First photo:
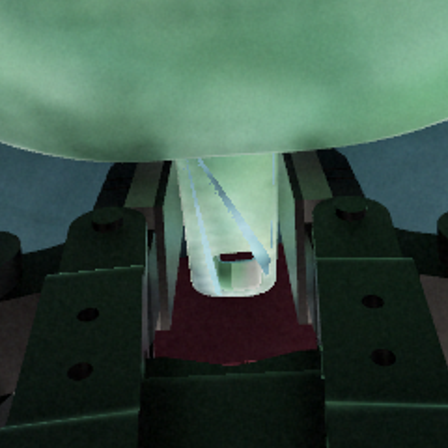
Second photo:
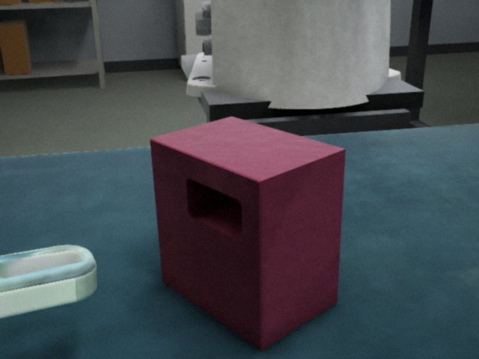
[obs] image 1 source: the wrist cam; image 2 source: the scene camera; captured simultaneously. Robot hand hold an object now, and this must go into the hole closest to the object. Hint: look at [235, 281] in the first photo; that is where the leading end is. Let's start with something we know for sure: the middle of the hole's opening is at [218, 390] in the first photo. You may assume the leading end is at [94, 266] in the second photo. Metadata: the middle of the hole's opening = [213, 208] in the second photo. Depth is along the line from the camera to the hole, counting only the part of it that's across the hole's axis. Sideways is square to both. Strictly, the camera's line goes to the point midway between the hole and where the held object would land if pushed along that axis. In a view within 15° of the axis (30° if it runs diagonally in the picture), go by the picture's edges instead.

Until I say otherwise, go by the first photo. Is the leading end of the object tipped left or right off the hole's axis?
Left
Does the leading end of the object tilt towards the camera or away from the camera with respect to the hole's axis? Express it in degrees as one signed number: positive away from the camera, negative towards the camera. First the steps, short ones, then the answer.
Leading end at [235, 281]
50 mm back along its center line: [231, 187]
If it were straight, that would be at [187, 169]
The difference has a component of 33.1 px towards the camera
At about 3.65 px/mm, that's 33.1 / 3.65 = 9.1 mm
Its tail end leans asin(9.1 / 50) = 10° that way, so its leading end points away from the camera
Answer: +10
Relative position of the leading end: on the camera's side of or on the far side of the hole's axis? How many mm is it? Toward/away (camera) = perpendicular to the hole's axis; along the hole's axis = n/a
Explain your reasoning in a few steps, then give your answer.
The first photo: leading end at [235, 281], hole at [218, 390]
The second photo: leading end at [94, 266], hole at [213, 208]
Let g be the gap along the axis, d the offset away from the first photo's camera, and s the offset to the right in the first photo
s ≈ 17.0 mm
In the first photo it looks 18.1 mm out along the axis: 0.42 g + 0.9 d - 0.08 s = 18.1
In the second photo it looks 39.1 mm out along the axis: 0.83 g + 0.06 d + 0.56 s = 39.1
Solving: g = 35.3 mm, d = 5.2 mm
Answer: 5.2 mm to the far side
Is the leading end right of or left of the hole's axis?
Right
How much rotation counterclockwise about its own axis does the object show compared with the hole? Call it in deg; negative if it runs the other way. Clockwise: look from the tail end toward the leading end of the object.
+1
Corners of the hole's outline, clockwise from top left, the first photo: [174, 370], [262, 359], [265, 412], [172, 422]
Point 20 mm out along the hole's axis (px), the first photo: [201, 359]
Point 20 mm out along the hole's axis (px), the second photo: [160, 229]
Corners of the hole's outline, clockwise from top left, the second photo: [185, 176], [241, 201], [242, 242], [188, 215]
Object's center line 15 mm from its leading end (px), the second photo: [42, 276]
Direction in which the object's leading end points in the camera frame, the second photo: [0.85, -0.11, 0.51]
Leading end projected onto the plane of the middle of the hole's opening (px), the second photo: [189, 228]
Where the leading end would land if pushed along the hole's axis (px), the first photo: [261, 341]
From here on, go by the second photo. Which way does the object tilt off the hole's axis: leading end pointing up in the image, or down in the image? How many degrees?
11° down
